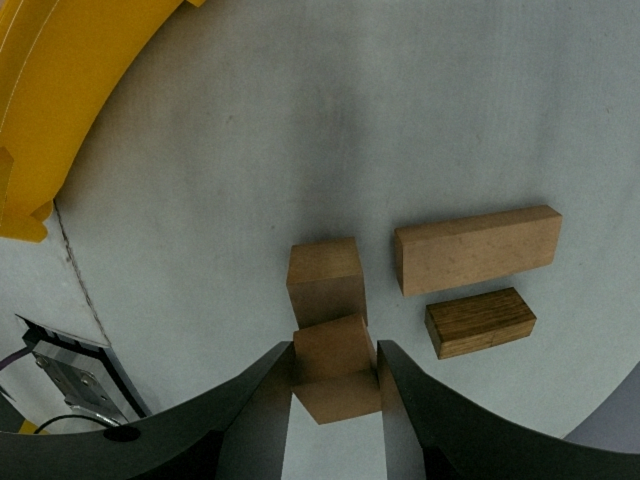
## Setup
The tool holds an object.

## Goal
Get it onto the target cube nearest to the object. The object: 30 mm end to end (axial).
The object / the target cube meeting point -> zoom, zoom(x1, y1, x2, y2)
zoom(230, 240, 470, 480)
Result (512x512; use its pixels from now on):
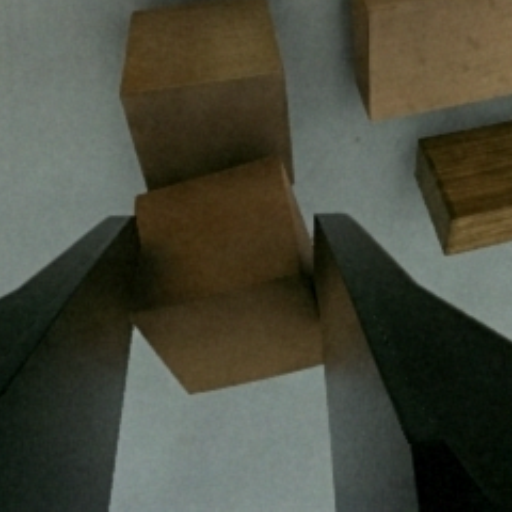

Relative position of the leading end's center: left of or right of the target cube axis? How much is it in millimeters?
right, 2.3 mm

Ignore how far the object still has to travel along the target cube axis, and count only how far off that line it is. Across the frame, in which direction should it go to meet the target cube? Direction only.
left

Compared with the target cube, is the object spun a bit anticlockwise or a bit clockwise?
anticlockwise

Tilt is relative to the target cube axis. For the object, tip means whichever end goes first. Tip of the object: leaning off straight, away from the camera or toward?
Away

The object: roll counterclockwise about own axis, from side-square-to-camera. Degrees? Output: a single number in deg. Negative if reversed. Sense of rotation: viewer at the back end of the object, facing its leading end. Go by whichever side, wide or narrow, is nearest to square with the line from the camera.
+15

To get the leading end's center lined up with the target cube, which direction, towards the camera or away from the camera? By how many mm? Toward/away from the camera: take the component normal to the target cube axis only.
towards, 19.8 mm

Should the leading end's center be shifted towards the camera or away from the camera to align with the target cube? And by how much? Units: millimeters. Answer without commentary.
towards, 19.8 mm

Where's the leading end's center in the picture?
(228, 224)

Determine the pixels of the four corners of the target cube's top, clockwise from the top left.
(116, 93), (285, 70), (296, 188), (150, 206)

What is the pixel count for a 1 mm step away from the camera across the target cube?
3.9

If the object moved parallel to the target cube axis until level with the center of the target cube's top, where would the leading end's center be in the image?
(228, 213)
